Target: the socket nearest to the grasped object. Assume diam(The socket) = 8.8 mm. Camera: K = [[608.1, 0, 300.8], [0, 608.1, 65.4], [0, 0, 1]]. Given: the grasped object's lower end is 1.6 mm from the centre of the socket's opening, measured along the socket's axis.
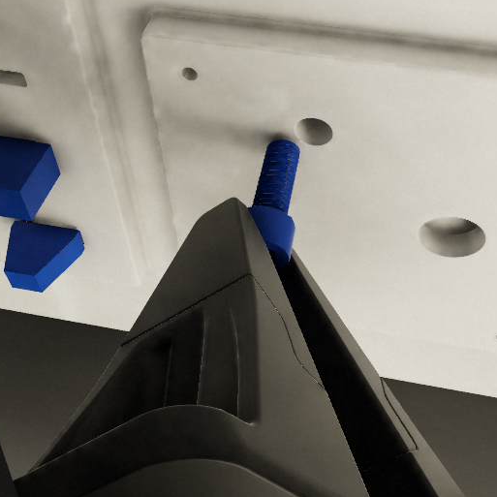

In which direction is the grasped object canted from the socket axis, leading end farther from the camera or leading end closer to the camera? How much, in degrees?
closer, 3 deg
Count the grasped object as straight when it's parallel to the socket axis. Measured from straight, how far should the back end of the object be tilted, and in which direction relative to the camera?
3°, toward the camera
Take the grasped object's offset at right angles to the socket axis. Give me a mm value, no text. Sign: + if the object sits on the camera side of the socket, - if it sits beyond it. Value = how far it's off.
-6.7
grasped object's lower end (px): (283,150)
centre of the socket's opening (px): (313,132)
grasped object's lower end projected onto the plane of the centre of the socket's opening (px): (284,145)
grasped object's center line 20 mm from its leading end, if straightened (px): (266,218)
